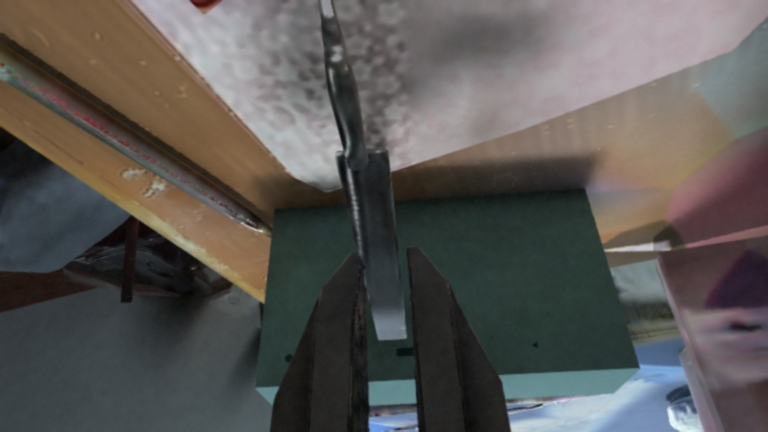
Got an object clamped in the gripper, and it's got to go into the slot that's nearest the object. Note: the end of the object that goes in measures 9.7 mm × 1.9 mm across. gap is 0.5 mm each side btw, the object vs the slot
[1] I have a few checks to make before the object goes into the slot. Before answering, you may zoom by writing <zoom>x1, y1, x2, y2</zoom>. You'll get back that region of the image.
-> <zoom>340, 260, 460, 380</zoom>
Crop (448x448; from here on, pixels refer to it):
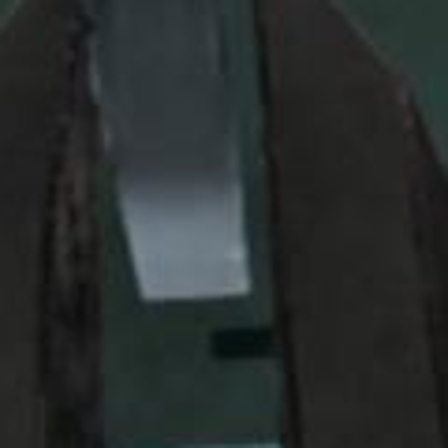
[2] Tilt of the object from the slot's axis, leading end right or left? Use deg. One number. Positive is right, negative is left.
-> 0
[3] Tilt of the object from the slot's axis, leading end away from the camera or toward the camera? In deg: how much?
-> Away, 1°
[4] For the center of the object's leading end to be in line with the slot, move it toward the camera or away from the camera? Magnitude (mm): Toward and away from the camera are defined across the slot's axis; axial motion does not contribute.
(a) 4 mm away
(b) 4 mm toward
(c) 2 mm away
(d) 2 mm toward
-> d
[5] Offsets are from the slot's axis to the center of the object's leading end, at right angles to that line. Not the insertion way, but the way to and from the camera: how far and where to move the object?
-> 2 mm closer to the camera
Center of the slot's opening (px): (264, 342)
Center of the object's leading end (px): (196, 288)
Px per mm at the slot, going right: 10.7
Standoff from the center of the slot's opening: 11 mm
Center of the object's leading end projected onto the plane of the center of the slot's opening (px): (202, 329)
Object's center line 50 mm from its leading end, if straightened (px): (153, 24)
